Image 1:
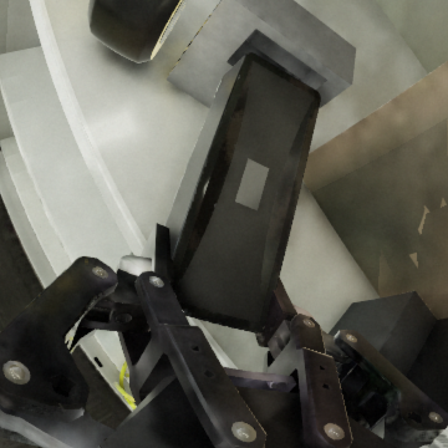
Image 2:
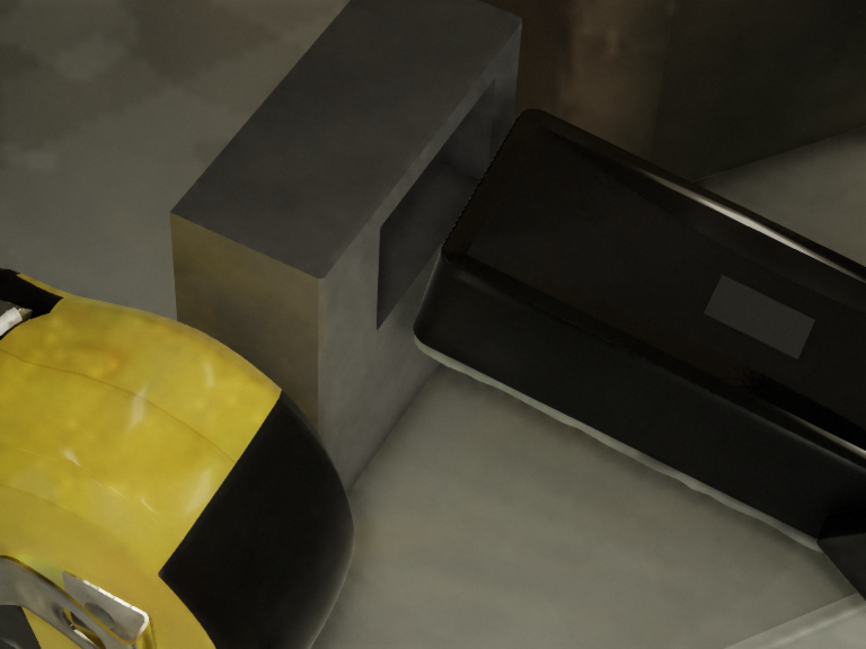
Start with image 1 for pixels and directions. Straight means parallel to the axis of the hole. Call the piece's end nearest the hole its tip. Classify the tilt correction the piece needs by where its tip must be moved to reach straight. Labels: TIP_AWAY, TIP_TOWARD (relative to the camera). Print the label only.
TIP_AWAY
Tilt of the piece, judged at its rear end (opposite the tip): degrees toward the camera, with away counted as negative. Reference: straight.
-12°
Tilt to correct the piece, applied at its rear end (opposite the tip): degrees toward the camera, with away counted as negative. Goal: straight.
12°
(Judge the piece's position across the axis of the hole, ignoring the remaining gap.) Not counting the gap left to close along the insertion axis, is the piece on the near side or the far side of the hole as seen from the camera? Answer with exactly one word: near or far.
far
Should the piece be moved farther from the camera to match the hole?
No
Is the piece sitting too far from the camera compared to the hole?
Yes
